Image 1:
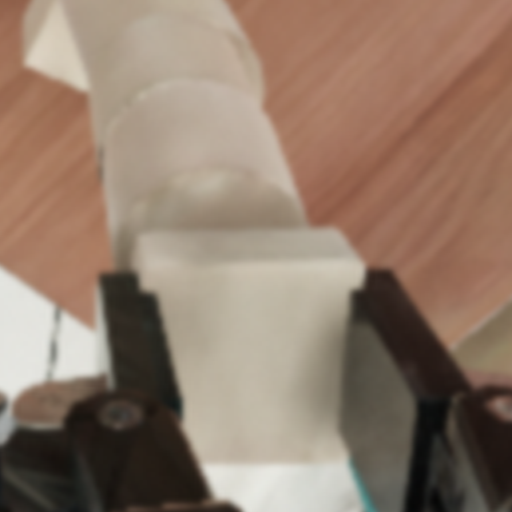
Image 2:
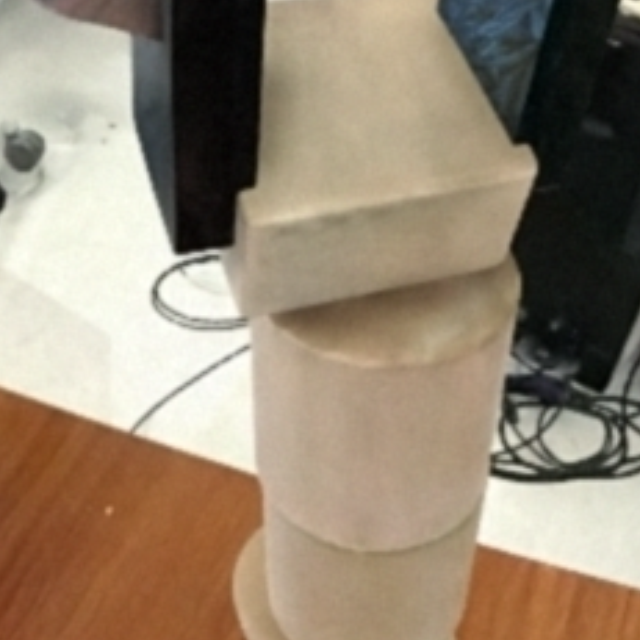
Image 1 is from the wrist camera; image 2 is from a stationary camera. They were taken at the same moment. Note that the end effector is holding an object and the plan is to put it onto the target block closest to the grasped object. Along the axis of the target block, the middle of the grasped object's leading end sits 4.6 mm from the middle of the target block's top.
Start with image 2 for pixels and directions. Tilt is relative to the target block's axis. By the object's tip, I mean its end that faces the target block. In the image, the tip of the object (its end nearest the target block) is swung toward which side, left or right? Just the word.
left

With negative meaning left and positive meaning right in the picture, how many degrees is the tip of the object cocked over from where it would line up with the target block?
-5.1°

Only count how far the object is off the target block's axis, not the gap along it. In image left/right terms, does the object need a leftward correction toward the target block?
No

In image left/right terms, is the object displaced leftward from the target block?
Yes

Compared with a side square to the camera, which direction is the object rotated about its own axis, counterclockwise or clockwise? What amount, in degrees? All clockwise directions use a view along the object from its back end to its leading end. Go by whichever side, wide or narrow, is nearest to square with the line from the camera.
counterclockwise, 25.3 degrees

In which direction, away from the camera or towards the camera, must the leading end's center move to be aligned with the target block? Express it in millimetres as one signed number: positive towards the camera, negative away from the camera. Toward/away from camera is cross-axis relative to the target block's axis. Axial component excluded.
7.4

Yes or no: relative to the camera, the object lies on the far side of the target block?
Yes

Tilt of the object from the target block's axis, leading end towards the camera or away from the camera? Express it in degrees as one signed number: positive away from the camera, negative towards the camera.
11.5

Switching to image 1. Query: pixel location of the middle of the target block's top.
(212, 255)

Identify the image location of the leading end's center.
(231, 325)

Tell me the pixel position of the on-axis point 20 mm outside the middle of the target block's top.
(233, 337)

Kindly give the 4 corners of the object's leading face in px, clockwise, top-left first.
(131, 229), (338, 226), (326, 416), (129, 419)

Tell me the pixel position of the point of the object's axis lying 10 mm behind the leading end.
(242, 353)

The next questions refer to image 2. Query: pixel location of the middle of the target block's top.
(385, 267)

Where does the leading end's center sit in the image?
(334, 186)

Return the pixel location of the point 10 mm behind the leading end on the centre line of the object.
(346, 119)

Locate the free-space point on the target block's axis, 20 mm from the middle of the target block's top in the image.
(399, 102)

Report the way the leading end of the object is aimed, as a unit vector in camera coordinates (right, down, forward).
[-0.21, 0.60, 0.77]

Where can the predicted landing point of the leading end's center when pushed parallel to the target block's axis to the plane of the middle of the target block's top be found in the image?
(333, 221)

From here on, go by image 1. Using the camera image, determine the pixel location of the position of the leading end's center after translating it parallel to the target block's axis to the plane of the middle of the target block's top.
(226, 307)
